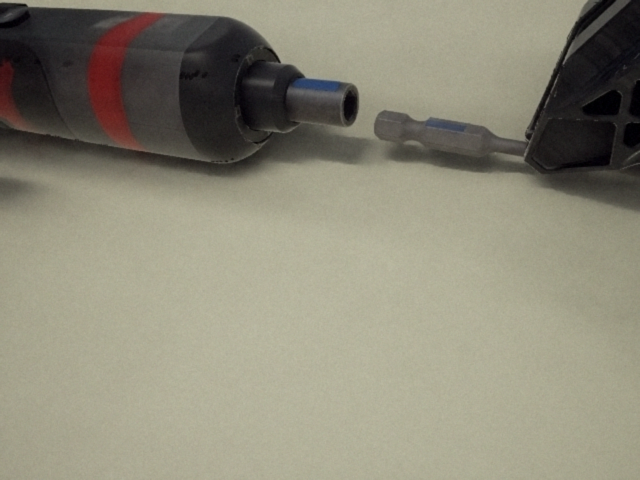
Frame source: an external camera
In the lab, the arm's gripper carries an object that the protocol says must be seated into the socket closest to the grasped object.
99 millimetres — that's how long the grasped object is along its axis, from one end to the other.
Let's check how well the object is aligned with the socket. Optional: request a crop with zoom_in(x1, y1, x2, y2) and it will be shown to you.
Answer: zoom_in(290, 30, 510, 250)
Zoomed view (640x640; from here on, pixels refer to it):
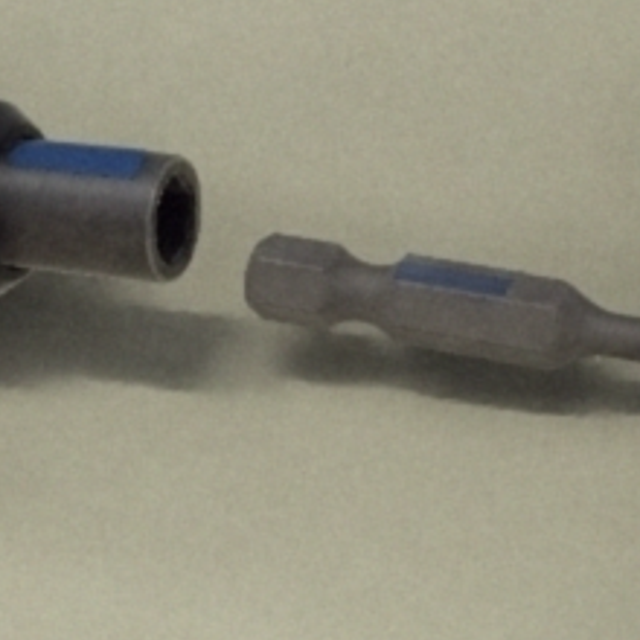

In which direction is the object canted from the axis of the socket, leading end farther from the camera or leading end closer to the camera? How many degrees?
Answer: 4° closer

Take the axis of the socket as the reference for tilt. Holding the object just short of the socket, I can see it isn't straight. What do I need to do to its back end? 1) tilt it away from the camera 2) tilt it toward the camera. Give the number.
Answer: 2

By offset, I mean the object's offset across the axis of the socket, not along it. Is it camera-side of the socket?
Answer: No.

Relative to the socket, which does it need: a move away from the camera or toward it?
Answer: toward

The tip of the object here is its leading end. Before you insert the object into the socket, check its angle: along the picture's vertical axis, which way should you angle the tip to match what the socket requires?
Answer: Down

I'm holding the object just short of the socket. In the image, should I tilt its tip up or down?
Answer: Down

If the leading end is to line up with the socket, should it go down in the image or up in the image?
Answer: Up

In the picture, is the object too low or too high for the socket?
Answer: It's too low in the picture.

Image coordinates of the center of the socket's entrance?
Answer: [176, 219]

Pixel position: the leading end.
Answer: [255, 273]

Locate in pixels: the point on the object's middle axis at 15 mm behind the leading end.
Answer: [431, 303]

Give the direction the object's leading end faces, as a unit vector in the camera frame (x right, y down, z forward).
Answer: [-0.91, -0.22, 0.36]

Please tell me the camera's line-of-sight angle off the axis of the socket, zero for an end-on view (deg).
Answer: 65

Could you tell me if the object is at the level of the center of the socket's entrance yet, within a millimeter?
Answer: No

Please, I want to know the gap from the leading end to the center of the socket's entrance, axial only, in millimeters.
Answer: 5

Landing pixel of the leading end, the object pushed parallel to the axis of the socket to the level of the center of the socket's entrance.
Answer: [204, 267]
